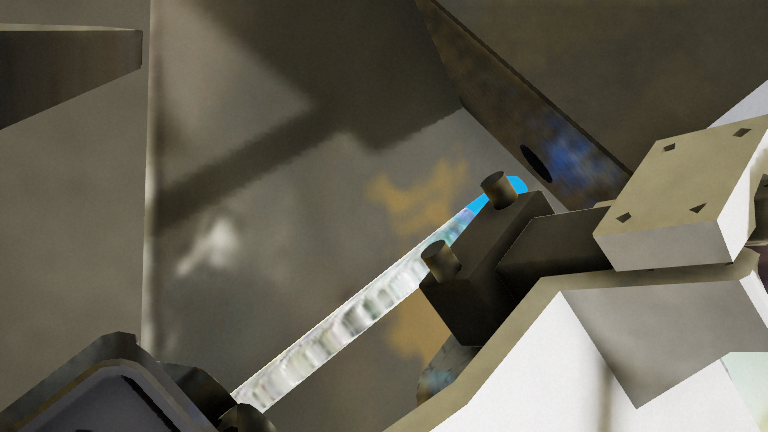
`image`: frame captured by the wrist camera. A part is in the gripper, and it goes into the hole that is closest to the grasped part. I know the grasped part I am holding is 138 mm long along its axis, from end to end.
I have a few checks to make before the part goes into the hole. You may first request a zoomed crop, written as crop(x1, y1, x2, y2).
crop(420, 110, 620, 310)
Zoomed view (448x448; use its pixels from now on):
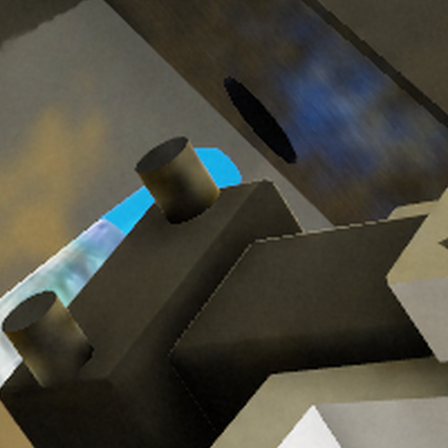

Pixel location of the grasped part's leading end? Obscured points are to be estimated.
x=226, y=165

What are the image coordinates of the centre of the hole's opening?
x=259, y=120

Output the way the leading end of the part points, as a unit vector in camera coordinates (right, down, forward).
[0.78, -0.61, 0.14]

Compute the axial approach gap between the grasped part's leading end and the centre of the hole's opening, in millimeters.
6.7 mm

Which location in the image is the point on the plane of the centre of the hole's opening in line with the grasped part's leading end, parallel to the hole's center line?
x=272, y=128

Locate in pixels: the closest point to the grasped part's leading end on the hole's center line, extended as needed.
x=213, y=156

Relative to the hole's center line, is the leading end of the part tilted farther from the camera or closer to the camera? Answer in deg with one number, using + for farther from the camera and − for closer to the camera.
8

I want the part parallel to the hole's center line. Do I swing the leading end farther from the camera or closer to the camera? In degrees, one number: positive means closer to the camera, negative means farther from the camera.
8

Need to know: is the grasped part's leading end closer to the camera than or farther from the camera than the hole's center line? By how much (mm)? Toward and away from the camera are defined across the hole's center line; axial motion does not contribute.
closer, 2.7 mm
